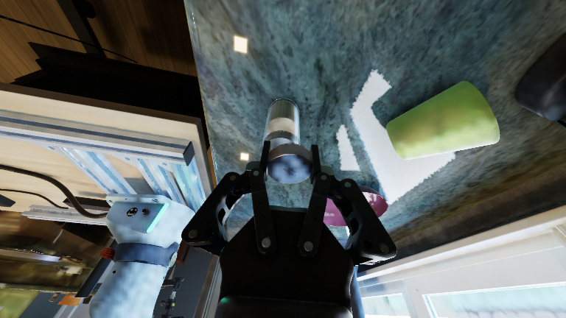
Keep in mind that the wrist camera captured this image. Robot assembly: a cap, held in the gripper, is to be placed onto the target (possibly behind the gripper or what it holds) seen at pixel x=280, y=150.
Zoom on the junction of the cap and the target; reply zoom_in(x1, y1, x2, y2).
zoom_in(250, 110, 360, 220)
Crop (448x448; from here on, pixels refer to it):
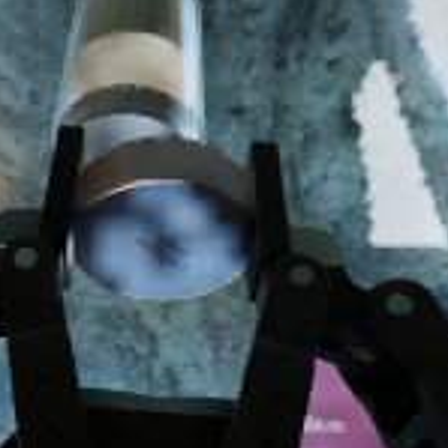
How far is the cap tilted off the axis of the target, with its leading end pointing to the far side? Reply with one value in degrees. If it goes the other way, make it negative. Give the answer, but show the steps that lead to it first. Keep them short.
If it were straight, the cap would be seen about 47° from end-on
It's seen about 46° from end-on
Its back end leans 47 - 46 = 1° to the near side, so its leading end points to the far side
So: 1
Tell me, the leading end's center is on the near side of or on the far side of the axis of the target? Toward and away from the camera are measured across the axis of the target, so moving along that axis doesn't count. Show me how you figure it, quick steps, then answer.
Leading end at (162, 202), target at (126, 167)
Gap along the axis ≈ 18.7 mm
Pushed straight on, it lands at (163, 152)
Its miss has a component of 17.2 px to the near side
Scale that way ≈ 2.64 px/mm
Offset = 17.2 / 2.64 = 6.5 mm
So: near side
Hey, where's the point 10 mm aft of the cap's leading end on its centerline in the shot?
(161, 232)
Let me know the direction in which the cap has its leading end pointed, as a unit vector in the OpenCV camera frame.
[0.04, -0.72, 0.69]
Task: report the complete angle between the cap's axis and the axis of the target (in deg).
1°
